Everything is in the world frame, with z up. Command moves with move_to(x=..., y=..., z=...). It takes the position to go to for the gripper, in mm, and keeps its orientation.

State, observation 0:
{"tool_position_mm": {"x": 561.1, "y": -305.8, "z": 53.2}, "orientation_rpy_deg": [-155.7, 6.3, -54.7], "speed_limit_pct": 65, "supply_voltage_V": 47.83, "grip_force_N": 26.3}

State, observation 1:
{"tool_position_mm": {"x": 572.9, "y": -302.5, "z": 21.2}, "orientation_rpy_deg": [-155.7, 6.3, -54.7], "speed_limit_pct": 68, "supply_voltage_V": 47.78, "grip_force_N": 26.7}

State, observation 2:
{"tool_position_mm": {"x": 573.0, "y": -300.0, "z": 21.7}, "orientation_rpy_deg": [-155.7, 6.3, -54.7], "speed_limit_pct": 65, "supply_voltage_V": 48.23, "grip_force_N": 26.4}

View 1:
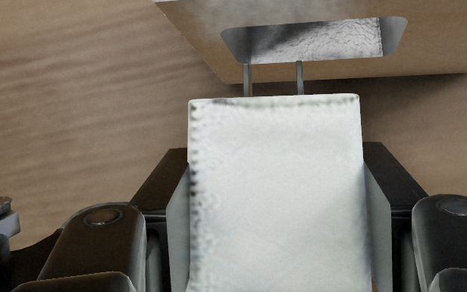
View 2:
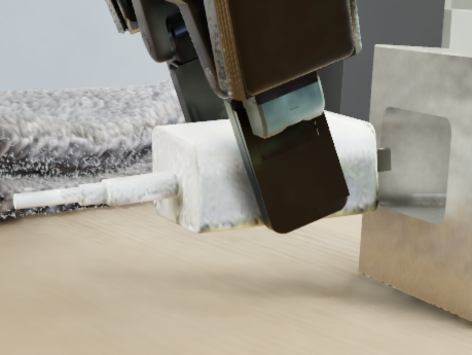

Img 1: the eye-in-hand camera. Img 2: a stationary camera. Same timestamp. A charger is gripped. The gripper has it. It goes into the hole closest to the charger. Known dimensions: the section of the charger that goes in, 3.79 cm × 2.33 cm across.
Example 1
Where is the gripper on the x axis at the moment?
573.0
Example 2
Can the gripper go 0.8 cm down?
move_to(x=573.0, y=-300.0, z=13.7)
